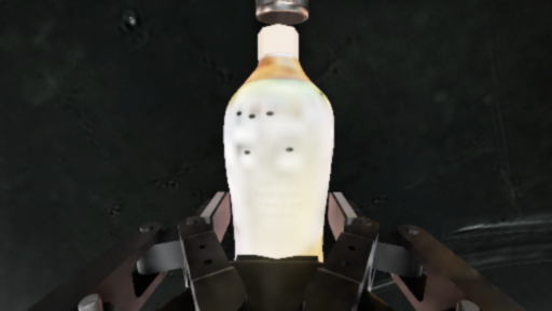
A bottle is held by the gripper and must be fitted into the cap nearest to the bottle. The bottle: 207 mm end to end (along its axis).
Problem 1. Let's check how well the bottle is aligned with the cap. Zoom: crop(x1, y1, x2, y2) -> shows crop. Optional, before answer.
crop(180, 0, 390, 210)
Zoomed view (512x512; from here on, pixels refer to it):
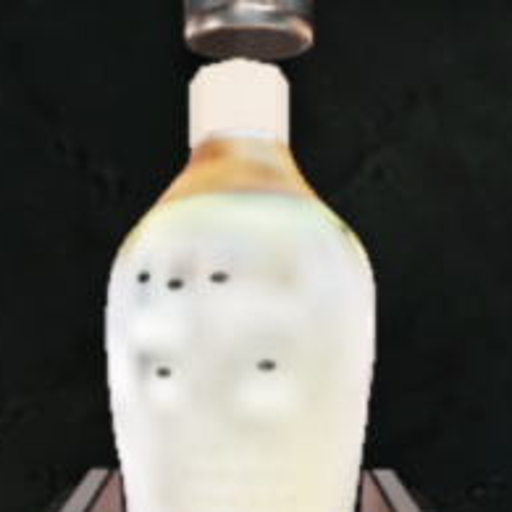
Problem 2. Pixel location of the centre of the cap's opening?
(248,44)
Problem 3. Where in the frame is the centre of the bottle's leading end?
(239,84)
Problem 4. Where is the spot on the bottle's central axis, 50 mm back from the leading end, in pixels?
(239,283)
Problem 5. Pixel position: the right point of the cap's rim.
(302,45)
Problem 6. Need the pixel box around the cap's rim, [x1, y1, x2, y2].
[195, 28, 302, 57]
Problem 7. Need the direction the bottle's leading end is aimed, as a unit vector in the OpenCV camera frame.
[0.00, -1.00, -0.06]
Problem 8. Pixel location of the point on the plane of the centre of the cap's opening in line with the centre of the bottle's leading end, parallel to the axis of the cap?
(239,46)
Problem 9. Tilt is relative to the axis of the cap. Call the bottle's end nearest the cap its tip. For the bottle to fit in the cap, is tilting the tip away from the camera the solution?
No
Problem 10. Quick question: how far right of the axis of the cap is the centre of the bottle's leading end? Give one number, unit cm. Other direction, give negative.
-0.2
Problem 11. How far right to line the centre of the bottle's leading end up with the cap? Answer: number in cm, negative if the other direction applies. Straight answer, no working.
0.2
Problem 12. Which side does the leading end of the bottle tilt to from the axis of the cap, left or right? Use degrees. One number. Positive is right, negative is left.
-1
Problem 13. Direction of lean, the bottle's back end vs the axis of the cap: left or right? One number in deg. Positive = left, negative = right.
-1
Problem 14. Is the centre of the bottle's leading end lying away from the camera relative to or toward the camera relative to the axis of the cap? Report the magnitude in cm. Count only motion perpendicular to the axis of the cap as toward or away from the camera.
Can't tell exactly from this view: somewhere between 0.2 cm toward and 0.8 cm away. A closer look or another angle would help.
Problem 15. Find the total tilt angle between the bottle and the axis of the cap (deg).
14°
